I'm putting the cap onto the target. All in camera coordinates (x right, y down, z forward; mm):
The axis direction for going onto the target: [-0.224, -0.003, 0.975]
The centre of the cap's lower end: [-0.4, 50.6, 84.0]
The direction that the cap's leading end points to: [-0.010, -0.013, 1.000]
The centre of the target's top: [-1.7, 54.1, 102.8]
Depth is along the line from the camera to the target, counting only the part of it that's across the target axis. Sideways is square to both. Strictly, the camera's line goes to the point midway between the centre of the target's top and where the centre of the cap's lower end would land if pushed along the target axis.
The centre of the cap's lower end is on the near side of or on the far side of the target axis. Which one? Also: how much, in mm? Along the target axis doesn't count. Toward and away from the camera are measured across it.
4.4 mm to the near side
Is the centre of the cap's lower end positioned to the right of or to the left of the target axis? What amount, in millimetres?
1.5 mm left
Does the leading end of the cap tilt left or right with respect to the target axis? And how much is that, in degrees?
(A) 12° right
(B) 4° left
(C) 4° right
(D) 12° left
A
